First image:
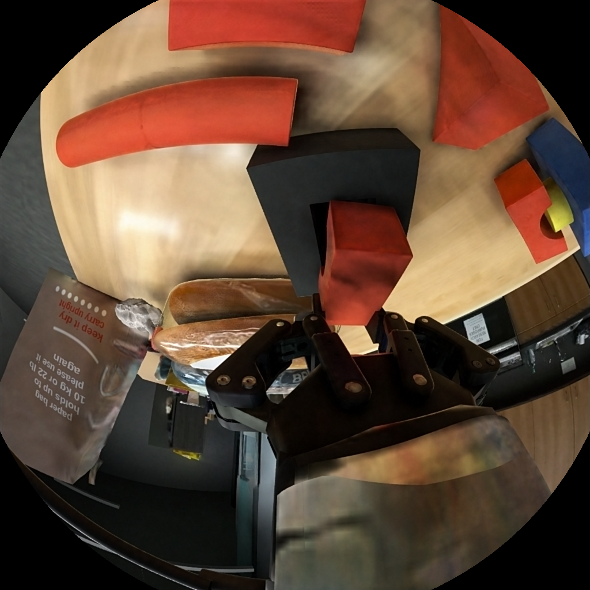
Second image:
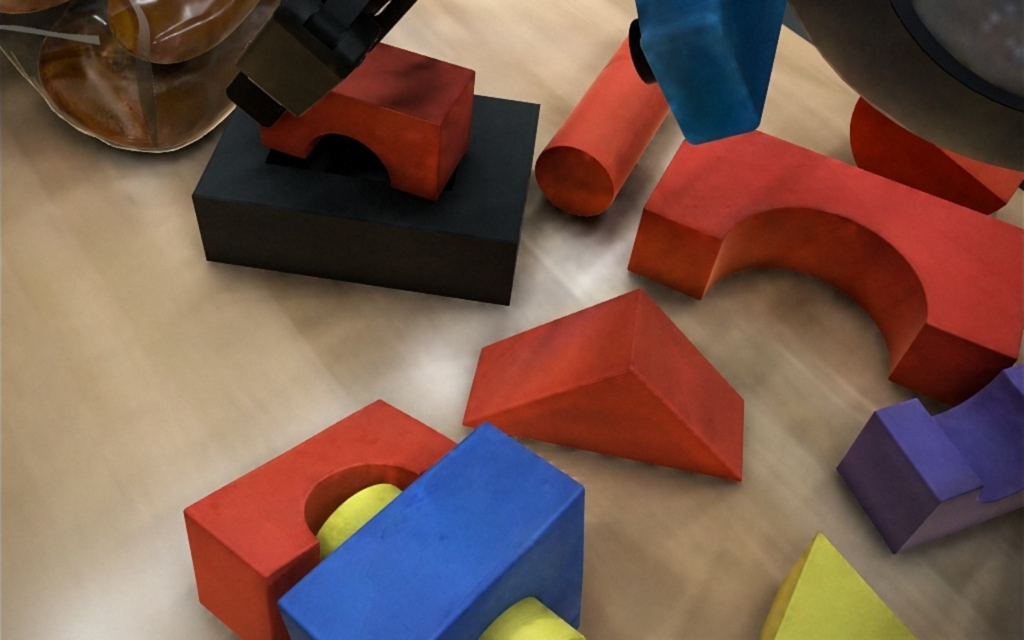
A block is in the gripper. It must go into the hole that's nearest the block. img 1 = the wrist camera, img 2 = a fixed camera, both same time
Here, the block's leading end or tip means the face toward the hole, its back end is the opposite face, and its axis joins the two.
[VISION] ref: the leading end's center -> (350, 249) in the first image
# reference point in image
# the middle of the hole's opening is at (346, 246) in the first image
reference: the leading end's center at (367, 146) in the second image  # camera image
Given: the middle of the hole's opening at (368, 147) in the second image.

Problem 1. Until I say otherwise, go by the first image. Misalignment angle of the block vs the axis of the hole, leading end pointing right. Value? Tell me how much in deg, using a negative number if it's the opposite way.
+1
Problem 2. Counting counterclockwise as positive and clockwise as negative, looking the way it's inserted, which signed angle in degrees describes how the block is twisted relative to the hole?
-12°
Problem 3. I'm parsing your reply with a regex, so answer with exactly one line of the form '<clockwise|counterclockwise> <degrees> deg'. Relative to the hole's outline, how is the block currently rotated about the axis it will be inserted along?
clockwise 12 deg
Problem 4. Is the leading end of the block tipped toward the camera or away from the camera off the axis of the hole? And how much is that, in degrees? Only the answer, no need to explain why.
1° away
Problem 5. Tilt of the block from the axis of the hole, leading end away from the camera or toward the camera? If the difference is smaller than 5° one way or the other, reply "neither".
neither
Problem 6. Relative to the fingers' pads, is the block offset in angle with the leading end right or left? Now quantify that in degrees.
2° right
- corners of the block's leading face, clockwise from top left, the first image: (329, 199), (393, 206), (363, 282), (318, 280)
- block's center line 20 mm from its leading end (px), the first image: (354, 273)
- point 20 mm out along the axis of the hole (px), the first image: (349, 270)
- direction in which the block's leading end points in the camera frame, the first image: [0.04, -0.85, 0.53]
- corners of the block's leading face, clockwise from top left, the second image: (304, 95), (469, 147), (435, 202), (261, 146)
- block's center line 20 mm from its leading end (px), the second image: (366, 106)
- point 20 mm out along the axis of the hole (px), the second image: (366, 107)
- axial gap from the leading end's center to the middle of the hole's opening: 2.6 mm
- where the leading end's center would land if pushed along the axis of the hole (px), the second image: (367, 151)
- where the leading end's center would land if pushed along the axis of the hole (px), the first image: (350, 246)
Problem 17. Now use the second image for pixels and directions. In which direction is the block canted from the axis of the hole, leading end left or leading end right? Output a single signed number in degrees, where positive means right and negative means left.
-1
